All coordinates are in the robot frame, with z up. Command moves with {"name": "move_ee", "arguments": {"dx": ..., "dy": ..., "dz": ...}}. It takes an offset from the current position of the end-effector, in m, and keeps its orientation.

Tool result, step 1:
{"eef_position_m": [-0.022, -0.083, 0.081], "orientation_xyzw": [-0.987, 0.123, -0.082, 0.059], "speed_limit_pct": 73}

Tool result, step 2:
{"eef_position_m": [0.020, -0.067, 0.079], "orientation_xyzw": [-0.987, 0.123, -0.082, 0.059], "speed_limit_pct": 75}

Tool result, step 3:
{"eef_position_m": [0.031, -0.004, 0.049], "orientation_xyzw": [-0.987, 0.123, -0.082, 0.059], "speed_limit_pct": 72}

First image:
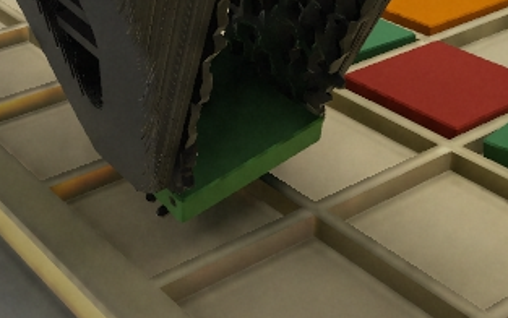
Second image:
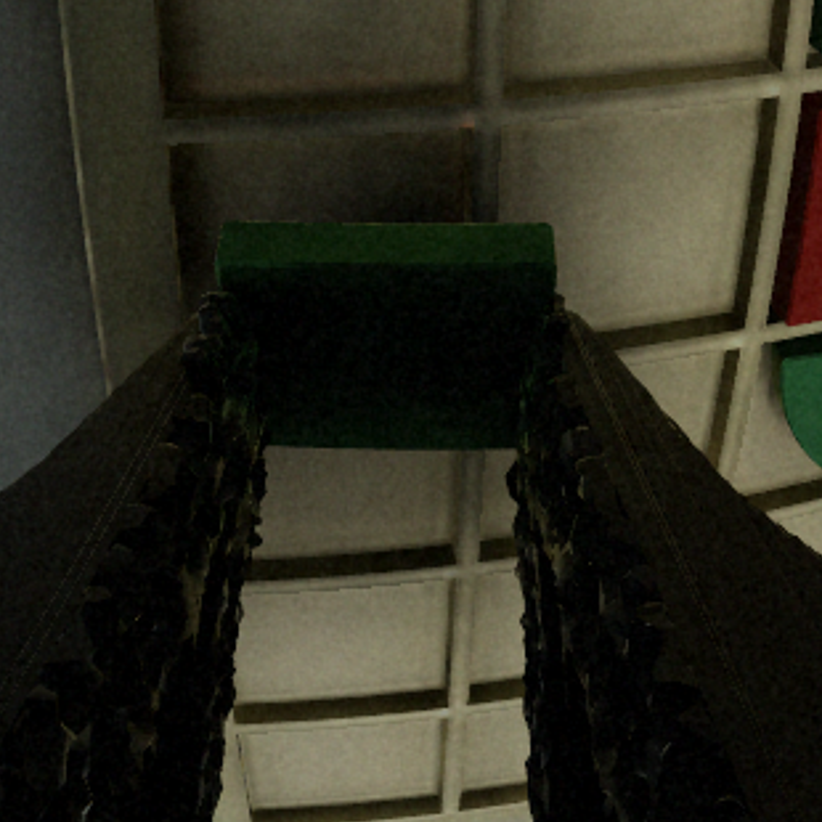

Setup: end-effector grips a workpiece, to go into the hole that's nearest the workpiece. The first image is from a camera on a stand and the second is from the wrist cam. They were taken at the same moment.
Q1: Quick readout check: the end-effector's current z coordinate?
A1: 0.049 m

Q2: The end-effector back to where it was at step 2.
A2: {"name": "move_ee", "arguments": {"dx": -0.011, "dy": -0.063, "dz": 0.030}}

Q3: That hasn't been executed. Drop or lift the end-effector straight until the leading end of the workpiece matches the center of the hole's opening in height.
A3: {"name": "move_ee", "arguments": {"dx": 0.000, "dy": 0.000, "dz": -0.010}}
